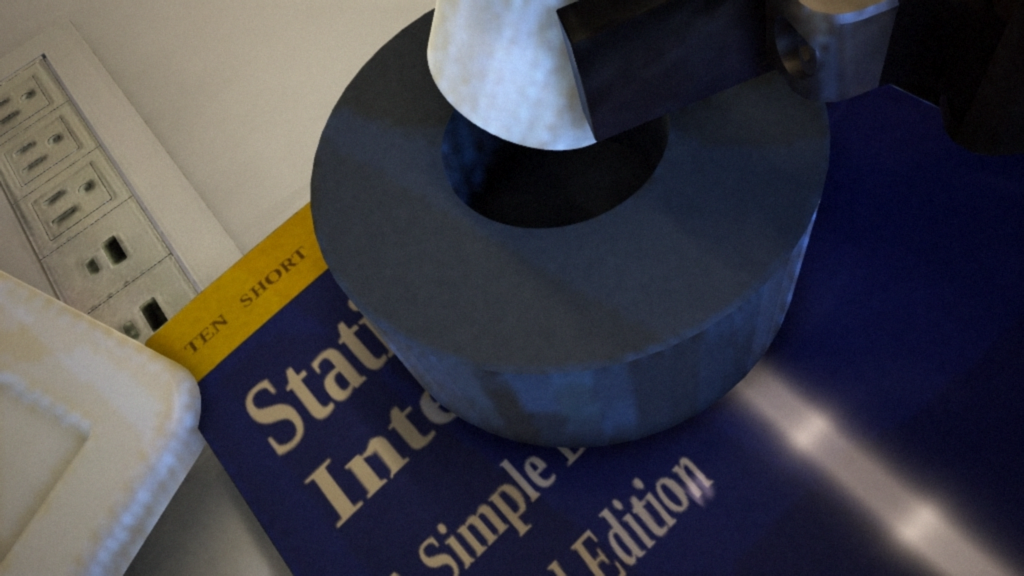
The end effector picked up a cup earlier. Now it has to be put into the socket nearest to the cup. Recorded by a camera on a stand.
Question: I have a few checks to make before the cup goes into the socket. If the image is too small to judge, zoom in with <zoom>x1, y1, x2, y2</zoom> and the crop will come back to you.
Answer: <zoom>260, 0, 690, 430</zoom>
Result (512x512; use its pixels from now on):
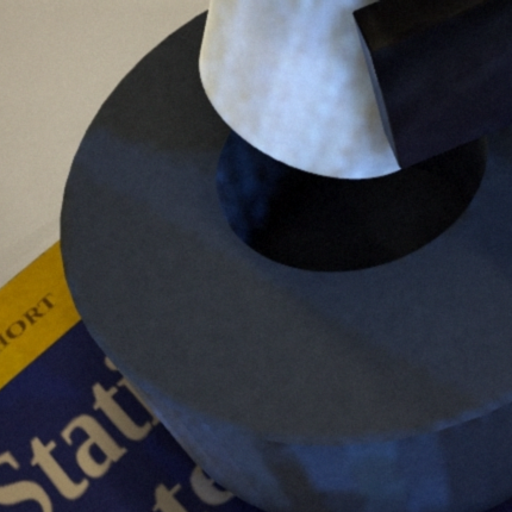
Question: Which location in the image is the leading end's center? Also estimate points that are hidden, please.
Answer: (317, 92)
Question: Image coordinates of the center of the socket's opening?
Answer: (348, 157)
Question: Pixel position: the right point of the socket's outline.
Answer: (484, 123)
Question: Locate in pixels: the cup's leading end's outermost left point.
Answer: (197, 75)
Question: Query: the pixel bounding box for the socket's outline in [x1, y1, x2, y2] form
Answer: [216, 58, 486, 271]
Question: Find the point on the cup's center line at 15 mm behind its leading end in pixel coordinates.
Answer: (350, 10)
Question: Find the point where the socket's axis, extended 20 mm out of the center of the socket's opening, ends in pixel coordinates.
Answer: (327, 64)
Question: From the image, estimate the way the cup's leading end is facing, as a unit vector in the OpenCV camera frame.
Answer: [-0.29, 0.54, 0.79]
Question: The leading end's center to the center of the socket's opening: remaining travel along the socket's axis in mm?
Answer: 12.0 mm
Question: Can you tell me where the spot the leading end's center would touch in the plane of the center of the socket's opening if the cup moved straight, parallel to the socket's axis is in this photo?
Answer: (330, 145)
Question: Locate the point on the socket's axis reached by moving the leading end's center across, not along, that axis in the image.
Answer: (336, 104)
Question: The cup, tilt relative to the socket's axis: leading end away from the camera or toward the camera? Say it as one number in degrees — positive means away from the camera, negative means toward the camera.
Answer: -1
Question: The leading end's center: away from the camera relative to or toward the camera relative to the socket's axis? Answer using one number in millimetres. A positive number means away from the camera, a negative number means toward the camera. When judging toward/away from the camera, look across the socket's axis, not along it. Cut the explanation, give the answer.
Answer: 3.5
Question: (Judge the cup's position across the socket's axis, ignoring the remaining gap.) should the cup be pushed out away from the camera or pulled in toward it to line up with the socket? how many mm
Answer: pulled in toward the camera, 3.5 mm
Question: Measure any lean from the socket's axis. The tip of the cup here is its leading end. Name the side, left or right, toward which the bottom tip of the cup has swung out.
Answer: left
